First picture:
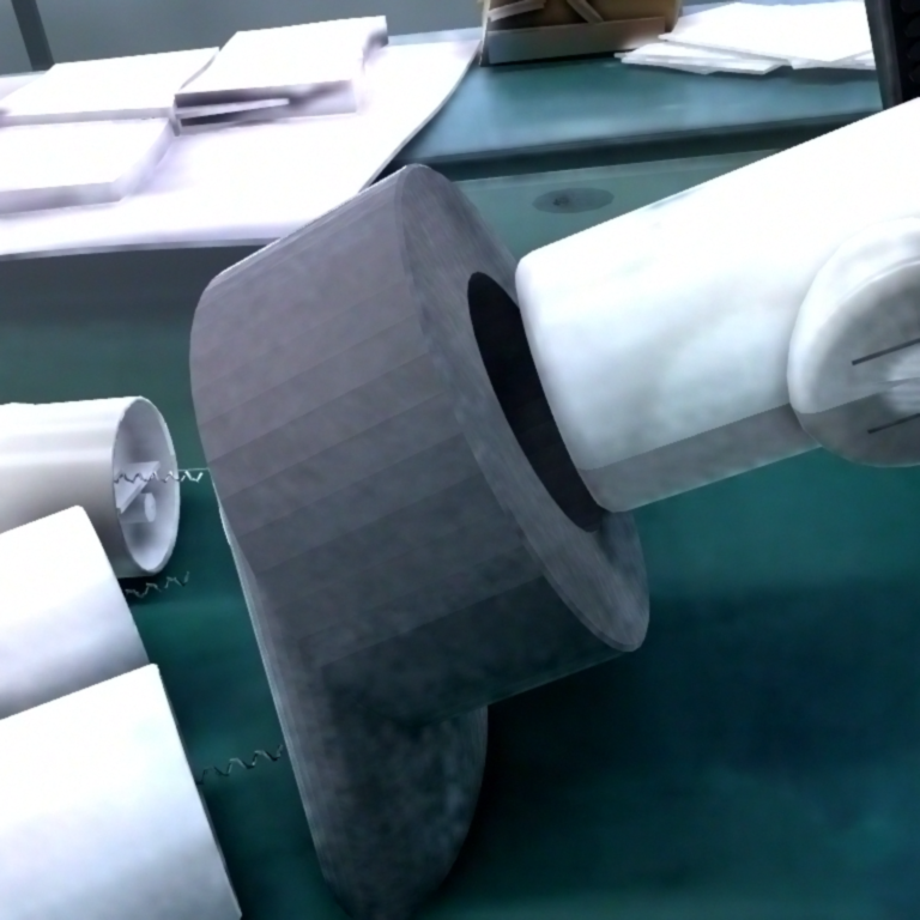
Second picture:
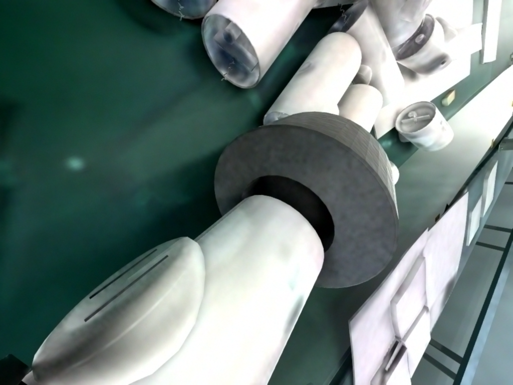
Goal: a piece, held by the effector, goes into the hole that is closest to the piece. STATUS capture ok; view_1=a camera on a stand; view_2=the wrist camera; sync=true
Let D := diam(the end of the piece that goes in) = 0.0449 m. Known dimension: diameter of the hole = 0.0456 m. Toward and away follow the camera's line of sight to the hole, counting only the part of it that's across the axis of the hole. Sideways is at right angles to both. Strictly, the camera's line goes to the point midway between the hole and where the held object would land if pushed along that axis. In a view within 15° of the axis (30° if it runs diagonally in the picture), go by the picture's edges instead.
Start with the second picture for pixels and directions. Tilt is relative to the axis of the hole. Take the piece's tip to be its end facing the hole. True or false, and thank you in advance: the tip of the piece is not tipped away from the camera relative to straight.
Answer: True
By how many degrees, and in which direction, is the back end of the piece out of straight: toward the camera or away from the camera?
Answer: 6°, away from the camera
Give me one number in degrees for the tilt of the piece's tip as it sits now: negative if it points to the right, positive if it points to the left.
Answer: -3°
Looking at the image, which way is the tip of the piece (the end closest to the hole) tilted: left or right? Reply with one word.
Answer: right
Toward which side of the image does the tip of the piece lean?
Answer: Right
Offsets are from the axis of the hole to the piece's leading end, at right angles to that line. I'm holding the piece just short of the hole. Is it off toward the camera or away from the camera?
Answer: It's off away from the camera.
